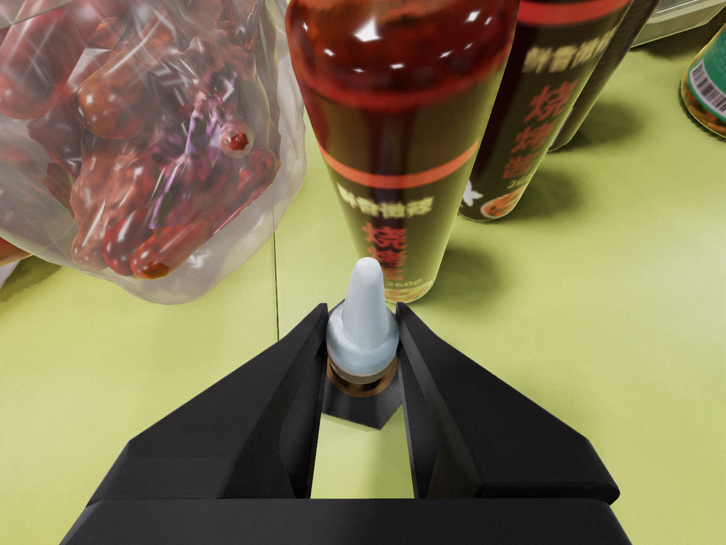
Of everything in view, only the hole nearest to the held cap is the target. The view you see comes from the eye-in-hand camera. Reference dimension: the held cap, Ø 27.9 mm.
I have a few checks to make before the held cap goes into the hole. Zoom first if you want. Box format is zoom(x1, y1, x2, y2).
zoom(240, 220, 470, 450)
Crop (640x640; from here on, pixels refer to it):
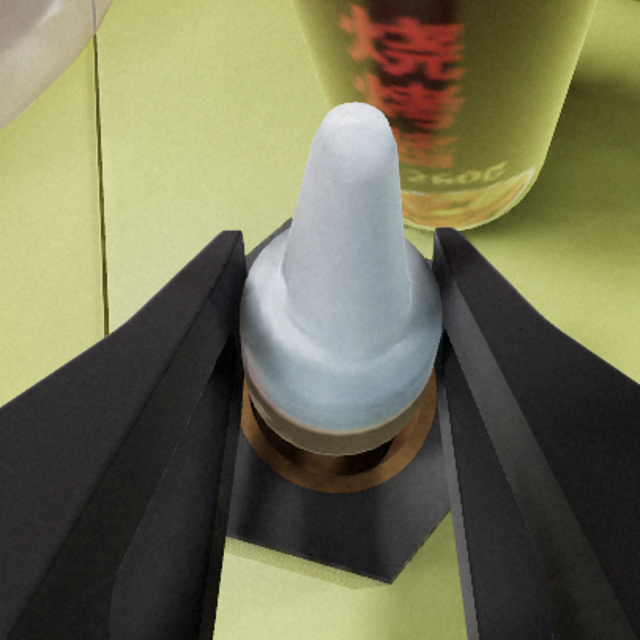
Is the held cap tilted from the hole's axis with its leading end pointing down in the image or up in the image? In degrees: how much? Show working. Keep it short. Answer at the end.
Leading end at (337, 360)
50 mm back along its center line: (354, 179)
If it were straight, that would be at (423, 223)
The difference has a component of 42.1 px up in the image
At about 9.12 px/mm, that's 42.1 / 9.12 = 4.6 mm
Its tail end leans asin(4.6 / 50) = 5° that way, so its leading end points down in the image
Answer: 5° down
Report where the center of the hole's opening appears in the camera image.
(336, 381)
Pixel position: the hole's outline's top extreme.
(336, 296)
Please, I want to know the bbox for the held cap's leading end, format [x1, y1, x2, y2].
[244, 276, 429, 457]
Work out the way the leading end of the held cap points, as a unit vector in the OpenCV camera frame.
[-0.04, 0.58, 0.81]
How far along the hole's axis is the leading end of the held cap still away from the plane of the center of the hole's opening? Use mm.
10.7 mm
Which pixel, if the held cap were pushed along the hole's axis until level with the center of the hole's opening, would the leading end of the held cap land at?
(325, 378)
